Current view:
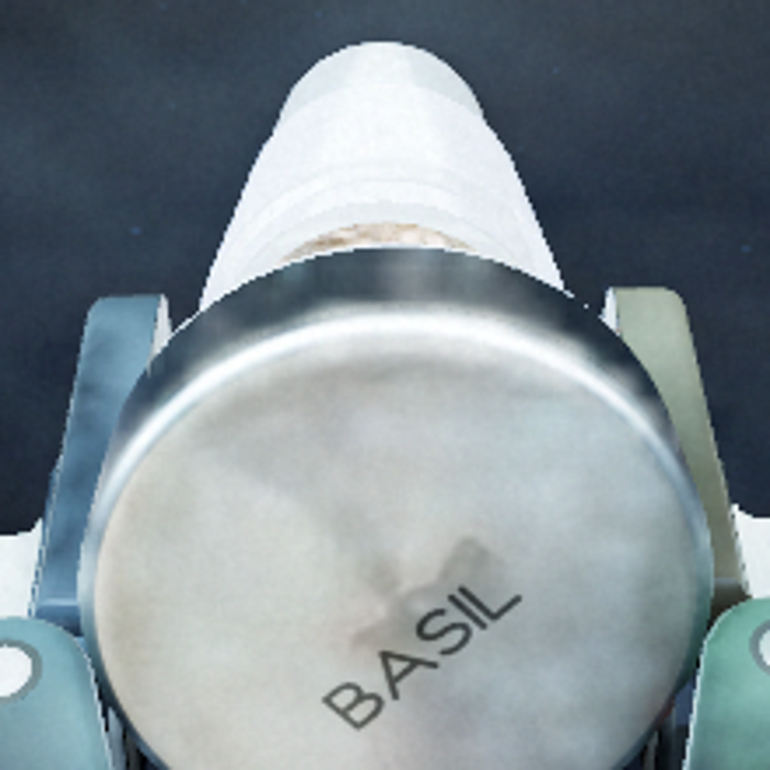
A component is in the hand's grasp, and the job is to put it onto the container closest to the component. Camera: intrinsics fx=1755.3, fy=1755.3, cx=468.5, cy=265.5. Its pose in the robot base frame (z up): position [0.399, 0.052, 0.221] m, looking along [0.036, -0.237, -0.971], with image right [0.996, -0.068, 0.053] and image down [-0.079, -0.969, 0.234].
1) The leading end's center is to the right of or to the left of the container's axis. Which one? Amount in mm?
1 mm right
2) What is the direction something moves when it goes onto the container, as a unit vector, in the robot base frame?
[0.00, 0.00, -1.00]
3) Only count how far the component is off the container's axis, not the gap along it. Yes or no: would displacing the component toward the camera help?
No
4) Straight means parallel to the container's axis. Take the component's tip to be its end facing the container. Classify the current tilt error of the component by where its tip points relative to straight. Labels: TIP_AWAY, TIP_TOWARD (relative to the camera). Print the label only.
TIP_TOWARD
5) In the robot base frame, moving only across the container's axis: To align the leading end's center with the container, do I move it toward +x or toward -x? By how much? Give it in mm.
1 mm -x
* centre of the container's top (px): (385,377)
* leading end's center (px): (395,509)
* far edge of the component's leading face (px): (401,746)
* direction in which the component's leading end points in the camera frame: [-0.06, -0.38, 0.92]
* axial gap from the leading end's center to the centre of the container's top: 55 mm
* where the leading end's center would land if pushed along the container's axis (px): (388,319)
